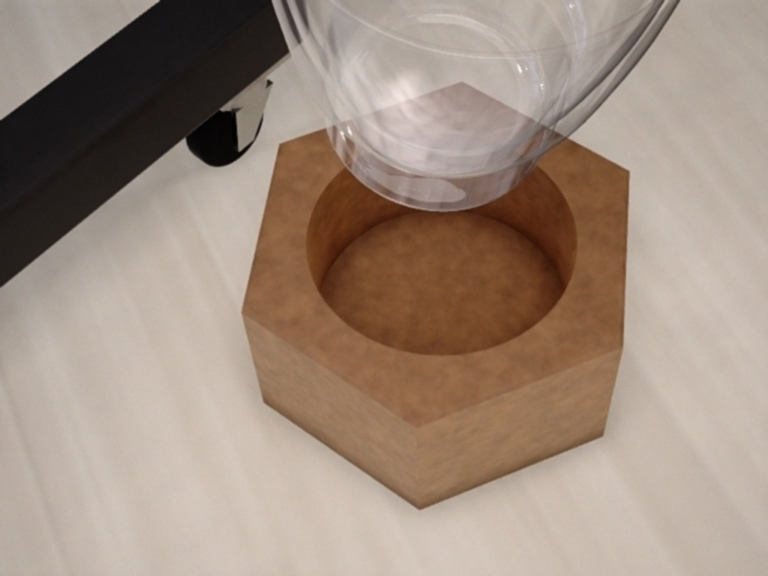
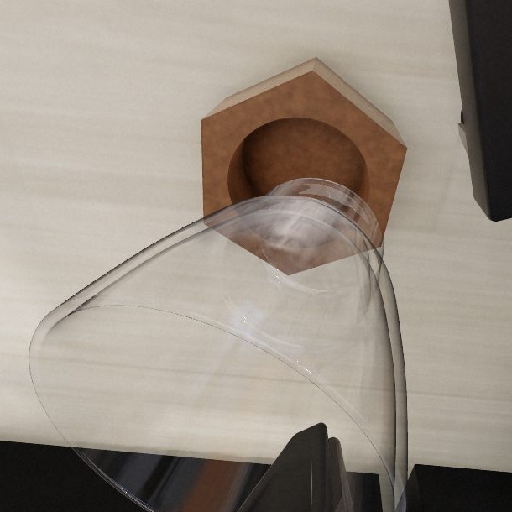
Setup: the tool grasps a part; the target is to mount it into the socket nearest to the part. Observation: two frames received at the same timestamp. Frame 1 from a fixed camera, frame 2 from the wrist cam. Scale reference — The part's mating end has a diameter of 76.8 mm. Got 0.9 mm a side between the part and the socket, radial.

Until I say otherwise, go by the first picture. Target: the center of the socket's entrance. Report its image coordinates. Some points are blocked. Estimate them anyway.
(441, 238)
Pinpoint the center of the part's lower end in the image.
(437, 109)
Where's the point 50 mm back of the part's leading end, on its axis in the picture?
(457, 5)
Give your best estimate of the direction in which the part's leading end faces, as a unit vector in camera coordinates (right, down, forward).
[-0.05, 0.36, 0.93]
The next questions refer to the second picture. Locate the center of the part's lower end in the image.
(317, 238)
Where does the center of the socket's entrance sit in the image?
(298, 189)
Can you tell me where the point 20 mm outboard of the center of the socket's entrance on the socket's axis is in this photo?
(295, 205)
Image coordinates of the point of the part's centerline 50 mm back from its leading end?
(280, 308)
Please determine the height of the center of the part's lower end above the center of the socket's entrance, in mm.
41.4 mm
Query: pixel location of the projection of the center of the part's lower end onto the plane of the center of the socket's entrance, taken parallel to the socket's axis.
(319, 199)
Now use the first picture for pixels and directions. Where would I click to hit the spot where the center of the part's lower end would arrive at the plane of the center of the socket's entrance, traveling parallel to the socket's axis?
(438, 202)
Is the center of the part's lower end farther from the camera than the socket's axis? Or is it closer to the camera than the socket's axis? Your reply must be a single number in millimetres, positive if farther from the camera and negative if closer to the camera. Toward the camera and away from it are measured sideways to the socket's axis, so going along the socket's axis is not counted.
+13.1
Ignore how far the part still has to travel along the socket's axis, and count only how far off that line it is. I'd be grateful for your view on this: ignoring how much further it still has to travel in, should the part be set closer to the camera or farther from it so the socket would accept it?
closer
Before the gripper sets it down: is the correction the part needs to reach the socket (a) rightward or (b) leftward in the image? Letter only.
a
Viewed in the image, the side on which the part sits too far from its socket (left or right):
Left
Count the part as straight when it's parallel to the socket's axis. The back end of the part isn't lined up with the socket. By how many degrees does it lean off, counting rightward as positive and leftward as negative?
+5°
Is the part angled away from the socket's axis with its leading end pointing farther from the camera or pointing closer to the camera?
farther
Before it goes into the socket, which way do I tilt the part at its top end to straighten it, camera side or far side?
Far side
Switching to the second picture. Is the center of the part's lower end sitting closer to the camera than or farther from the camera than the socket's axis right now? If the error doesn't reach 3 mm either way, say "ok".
farther
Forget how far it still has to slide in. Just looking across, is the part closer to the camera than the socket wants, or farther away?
farther away
